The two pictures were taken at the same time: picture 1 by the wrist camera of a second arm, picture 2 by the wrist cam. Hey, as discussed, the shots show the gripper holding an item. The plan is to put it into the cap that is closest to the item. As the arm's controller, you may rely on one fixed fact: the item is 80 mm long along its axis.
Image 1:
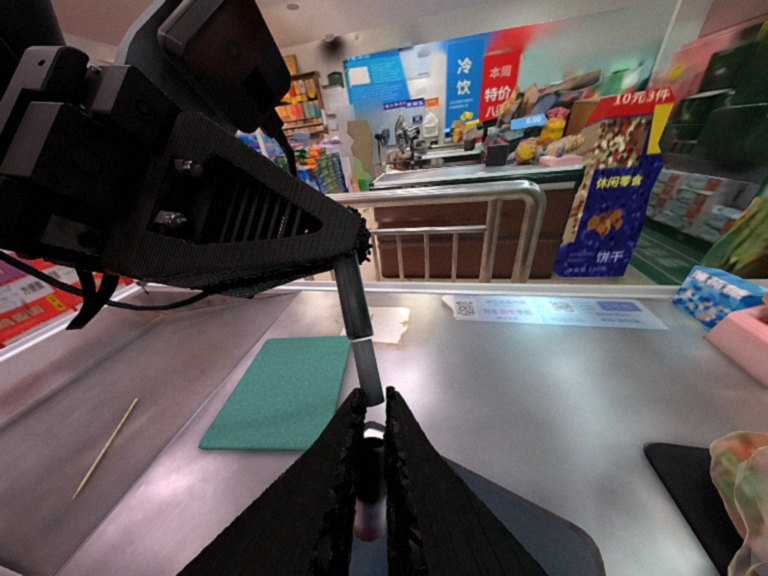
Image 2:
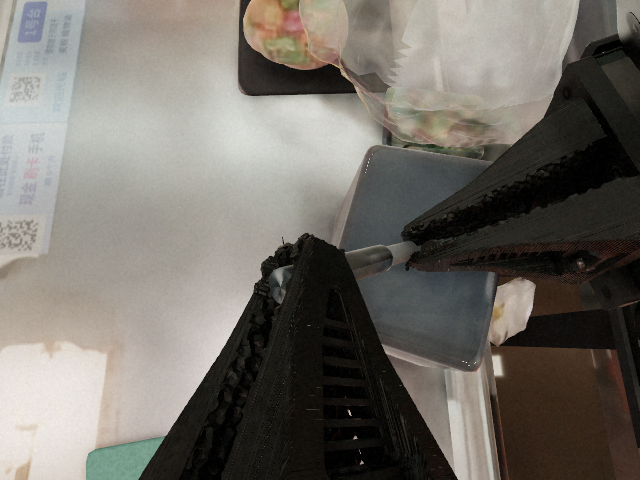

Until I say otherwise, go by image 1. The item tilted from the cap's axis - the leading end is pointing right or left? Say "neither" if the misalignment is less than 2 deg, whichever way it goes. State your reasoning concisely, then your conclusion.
Leading end at x=374, y=403
50 mm back along its center line: x=348, y=276
If it were straight, that would be at x=379, y=272
The difference has a component of 31.3 px left
At about 2.44 px/mm, that's 31.3 / 2.44 = 12.8 mm
Its back end leans asin(12.8 / 50) = 15° that way, so its leading end points right
Final answer: Right

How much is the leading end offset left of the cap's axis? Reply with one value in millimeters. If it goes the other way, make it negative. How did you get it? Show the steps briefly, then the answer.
Leading end at x=374, y=403, cap at x=372, y=442
Gap along the axis ≈ 11.8 mm
Pushed straight in, it lands at x=373, y=438
Its miss has a component of 0.5 px right
Scale that way ≈ 2.82 px/mm
Offset = 0.5 / 2.82 = 0.2 mm
Final answer: -0.2

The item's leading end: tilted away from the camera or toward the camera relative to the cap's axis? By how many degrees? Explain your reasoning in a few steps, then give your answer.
If it were straight, the item would be seen about 75° from end-on
It's seen about 77° from end-on
Its back end leans 77 - 75 = 2° away from the camera, so its leading end points toward the camera
Final answer: 2 deg toward

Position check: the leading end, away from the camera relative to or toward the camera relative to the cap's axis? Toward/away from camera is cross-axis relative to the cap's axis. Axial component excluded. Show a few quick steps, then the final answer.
Image 1: leading end at x=374, y=403, cap at x=372, y=442
Image 2: leading end at x=409, y=250, cap at x=429, y=250
Let g be the gap along the axis, d the offset away from image 1's camera, and s the offset to the right in image 1
s ≈ 0.2 mm
In image 1 it looks 12.3 mm out along the axis: 0.93 g + 0.37 d = 12.3
In image 2 it looks 2.0 mm across the axis (down is positive): 0.6 d - 0.8 s = 2.0
Solving: g = 11.8 mm, d = 3.6 mm
Final answer: Away
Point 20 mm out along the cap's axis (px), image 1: x=374, y=381
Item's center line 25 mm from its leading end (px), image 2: x=380, y=258
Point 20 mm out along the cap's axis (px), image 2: x=406, y=244
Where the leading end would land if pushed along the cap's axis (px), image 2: x=422, y=253

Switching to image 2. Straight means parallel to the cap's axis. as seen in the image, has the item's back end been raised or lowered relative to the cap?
it's been lowered.

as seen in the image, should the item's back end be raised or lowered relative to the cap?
it should be raised.
